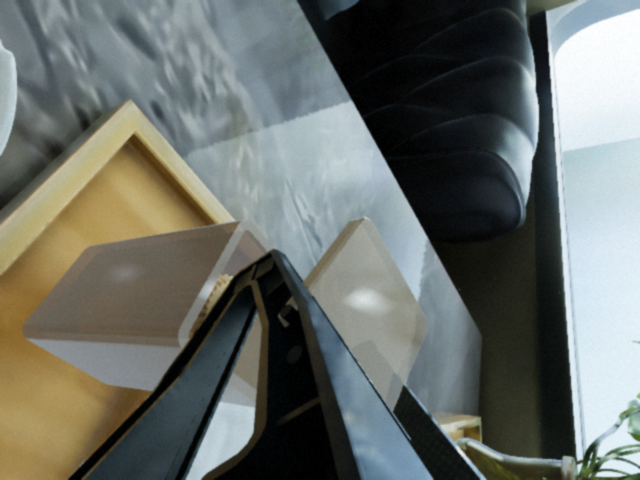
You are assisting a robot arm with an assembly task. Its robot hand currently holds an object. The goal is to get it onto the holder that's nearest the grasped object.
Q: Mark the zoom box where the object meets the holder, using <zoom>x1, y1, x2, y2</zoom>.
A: <zoom>140, 140, 480, 480</zoom>
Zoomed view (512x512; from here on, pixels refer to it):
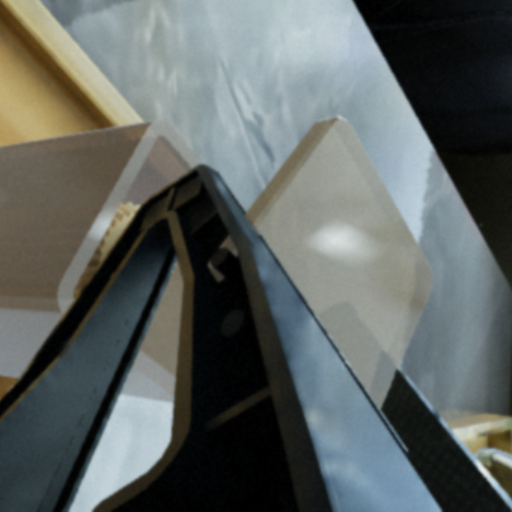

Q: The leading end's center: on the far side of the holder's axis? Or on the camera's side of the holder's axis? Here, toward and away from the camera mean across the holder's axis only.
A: far side

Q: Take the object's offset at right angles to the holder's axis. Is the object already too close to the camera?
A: No

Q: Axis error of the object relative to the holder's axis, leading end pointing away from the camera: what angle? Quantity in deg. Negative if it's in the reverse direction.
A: 10

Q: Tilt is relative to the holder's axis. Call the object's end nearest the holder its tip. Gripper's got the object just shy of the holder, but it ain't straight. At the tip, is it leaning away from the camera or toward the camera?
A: Away

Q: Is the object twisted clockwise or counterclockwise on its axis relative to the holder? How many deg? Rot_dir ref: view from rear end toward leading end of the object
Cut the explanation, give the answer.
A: 13° clockwise

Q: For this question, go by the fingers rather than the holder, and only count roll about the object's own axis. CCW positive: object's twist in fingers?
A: -12°

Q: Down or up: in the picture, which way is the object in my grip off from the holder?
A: down

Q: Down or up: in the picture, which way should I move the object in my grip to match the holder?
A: up

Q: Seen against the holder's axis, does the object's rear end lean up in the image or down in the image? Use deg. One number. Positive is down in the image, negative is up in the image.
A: 0
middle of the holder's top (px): (177, 262)
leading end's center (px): (329, 279)
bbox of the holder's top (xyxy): [47, 107, 263, 416]
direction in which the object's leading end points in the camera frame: [-0.73, 0.13, 0.67]
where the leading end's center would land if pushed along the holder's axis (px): (190, 277)
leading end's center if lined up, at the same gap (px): (318, 261)
